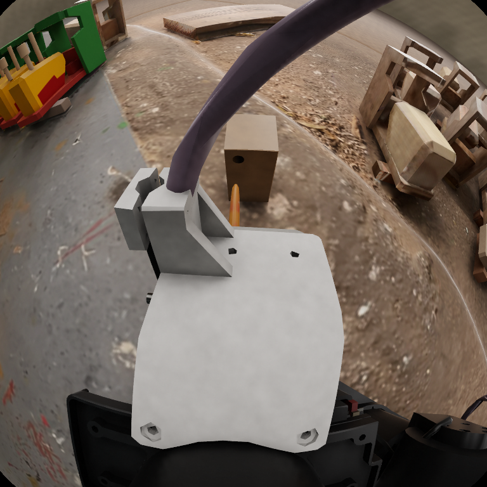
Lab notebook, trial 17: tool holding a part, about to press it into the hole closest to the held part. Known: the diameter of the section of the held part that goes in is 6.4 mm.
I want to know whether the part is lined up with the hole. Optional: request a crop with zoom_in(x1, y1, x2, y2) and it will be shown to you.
zoom_in(180, 140, 280, 240)
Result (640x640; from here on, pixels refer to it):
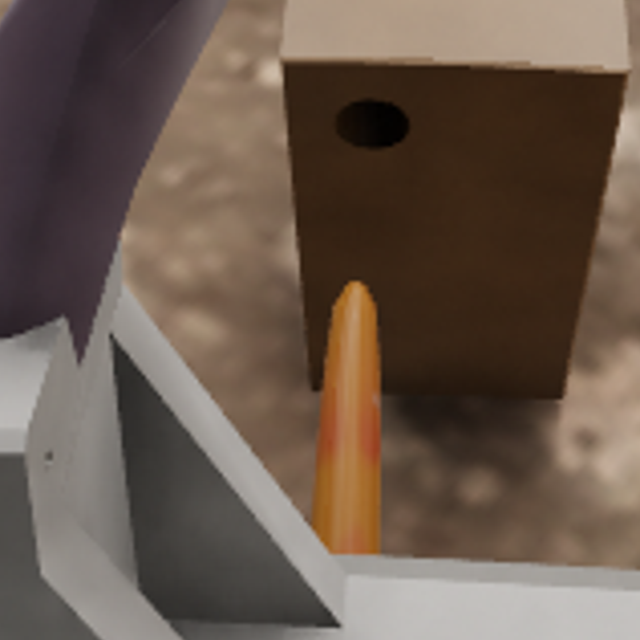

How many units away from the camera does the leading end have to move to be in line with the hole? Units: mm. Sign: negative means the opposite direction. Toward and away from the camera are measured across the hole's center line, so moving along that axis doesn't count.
-2

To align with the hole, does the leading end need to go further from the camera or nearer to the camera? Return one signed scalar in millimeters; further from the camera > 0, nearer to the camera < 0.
-2

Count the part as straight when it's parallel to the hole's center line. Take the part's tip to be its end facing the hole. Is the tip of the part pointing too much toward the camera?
Yes

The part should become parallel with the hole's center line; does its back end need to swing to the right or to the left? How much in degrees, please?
0°
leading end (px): [355, 286]
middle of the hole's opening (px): [371, 124]
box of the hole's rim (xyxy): [334, 99, 409, 149]
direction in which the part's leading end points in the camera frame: [0.03, -0.98, 0.19]
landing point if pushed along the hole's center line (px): [364, 136]
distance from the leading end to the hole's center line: 2 mm
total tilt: 9°
